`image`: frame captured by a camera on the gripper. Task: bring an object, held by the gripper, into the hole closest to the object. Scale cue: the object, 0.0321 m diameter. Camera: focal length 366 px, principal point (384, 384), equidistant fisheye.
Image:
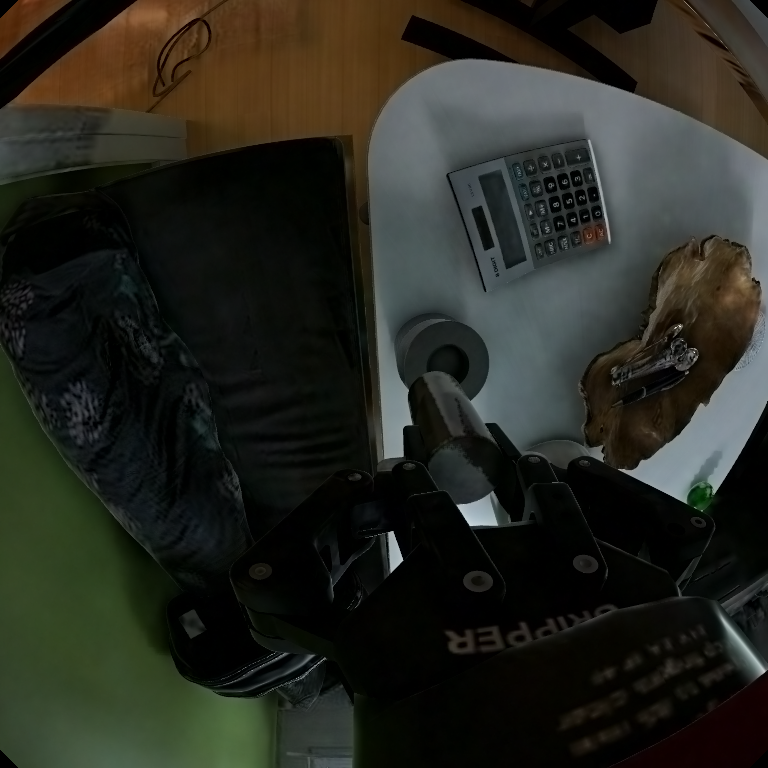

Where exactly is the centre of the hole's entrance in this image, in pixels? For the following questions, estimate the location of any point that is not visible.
(448, 366)
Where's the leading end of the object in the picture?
(435, 397)
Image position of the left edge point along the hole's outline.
(426, 366)
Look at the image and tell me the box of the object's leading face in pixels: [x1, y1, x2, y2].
[407, 370, 461, 422]
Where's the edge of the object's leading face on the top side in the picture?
(436, 370)
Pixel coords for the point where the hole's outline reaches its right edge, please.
(469, 366)
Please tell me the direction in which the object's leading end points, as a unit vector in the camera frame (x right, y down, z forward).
[-0.01, -0.32, 0.95]
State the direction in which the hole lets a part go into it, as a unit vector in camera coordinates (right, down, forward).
[-0.14, -0.23, 0.96]
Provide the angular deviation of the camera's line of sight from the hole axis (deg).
21 degrees
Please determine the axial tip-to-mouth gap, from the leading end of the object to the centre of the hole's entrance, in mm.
79.9 mm
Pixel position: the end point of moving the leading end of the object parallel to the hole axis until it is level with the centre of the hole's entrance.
(407, 370)
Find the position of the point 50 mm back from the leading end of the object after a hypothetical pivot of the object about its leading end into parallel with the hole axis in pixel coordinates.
(464, 425)
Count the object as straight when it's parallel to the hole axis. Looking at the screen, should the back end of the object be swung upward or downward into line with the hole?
upward
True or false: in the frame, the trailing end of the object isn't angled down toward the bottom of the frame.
False
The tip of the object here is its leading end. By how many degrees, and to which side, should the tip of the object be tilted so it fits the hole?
7° to the left
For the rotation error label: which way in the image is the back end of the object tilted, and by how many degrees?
Left, 7°
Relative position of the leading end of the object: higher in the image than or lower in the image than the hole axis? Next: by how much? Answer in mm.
lower, 2.8 mm
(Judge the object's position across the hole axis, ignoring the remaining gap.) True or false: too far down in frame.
True
